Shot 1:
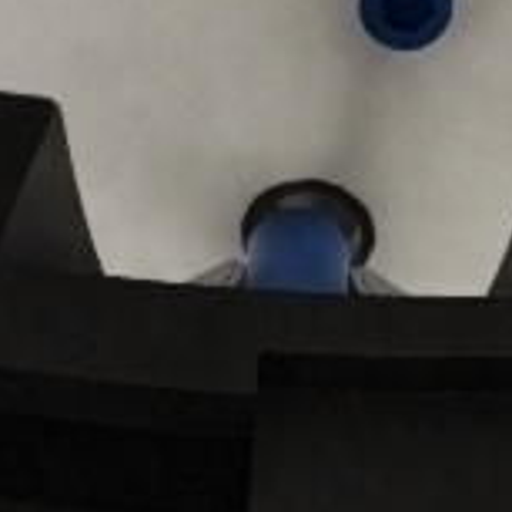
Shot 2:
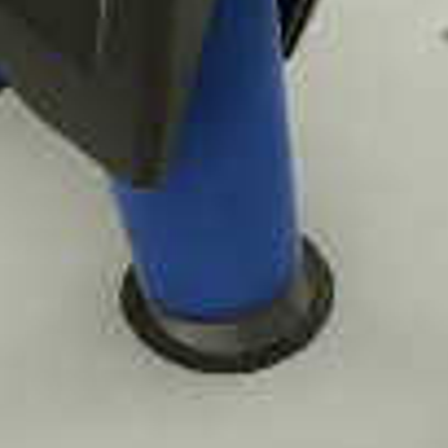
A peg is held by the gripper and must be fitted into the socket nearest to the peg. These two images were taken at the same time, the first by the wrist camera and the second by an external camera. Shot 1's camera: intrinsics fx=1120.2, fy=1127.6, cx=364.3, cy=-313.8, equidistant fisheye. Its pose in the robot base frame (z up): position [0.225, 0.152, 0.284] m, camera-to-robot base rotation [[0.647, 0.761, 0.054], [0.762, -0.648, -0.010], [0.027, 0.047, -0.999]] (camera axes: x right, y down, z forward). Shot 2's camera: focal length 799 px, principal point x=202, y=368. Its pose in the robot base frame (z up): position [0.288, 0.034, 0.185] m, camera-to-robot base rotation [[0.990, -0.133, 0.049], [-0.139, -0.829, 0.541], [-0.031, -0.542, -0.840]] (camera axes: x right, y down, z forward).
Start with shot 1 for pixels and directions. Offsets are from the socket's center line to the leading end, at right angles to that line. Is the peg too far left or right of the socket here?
left
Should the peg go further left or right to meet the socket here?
right
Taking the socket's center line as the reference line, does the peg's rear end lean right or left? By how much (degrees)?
0°
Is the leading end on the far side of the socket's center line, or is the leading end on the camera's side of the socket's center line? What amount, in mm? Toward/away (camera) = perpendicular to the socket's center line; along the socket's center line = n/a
0.2 mm to the far side
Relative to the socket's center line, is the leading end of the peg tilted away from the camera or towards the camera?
away
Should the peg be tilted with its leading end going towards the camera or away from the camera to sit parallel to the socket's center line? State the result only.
towards
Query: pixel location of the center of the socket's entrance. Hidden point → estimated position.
x=308, y=237
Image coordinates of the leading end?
x=298, y=252
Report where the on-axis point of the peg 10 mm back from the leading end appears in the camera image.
x=296, y=275
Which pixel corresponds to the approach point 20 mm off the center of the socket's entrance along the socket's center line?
x=306, y=303
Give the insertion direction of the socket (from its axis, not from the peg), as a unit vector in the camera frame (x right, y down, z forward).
[-0.03, -0.05, 1.00]
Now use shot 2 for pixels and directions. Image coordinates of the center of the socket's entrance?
x=228, y=285
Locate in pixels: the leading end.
x=220, y=267
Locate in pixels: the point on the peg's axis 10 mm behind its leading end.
x=203, y=186
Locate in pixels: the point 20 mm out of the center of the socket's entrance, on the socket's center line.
x=227, y=134
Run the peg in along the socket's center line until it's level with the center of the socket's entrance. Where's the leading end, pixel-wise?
x=220, y=297
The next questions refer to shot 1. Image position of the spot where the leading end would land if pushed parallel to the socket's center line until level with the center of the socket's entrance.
x=298, y=237
